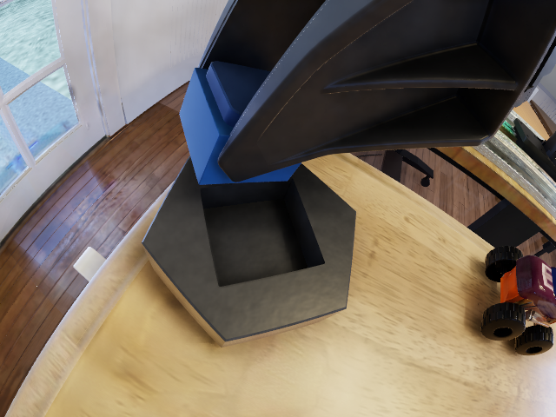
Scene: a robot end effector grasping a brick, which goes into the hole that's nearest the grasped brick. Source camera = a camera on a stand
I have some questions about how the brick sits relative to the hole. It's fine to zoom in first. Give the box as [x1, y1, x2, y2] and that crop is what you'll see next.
[80, 30, 360, 310]
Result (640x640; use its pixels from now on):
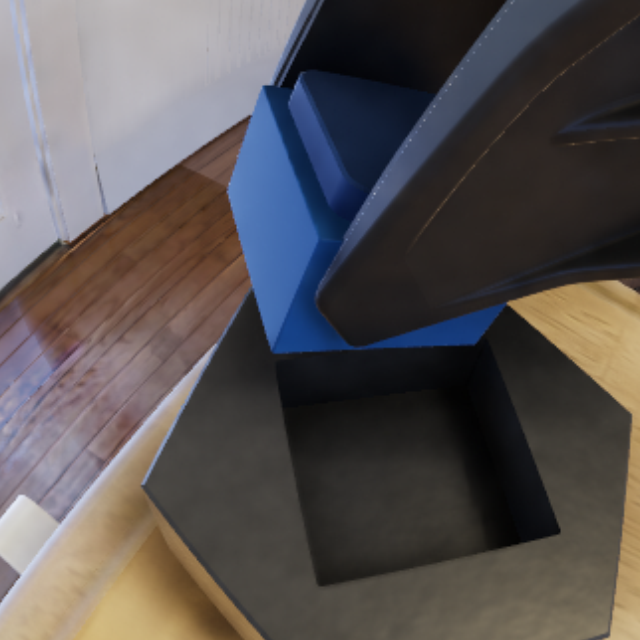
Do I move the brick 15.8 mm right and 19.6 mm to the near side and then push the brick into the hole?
Not yet. Tilt the brick's back end 13° left and 7° to the near side, pivoting on its leading end. Turn it 7° clockwise, as seen from its back end. Then make that move, and guide it straight in.
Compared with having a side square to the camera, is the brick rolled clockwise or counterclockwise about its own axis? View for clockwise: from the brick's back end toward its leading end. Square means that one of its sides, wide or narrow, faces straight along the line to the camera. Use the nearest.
Counterclockwise
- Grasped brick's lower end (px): [348, 264]
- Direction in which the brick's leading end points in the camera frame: [-0.45, 0.56, 0.70]
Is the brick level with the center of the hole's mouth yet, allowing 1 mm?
No
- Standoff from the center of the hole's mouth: 13.7 mm
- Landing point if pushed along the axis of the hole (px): [339, 322]
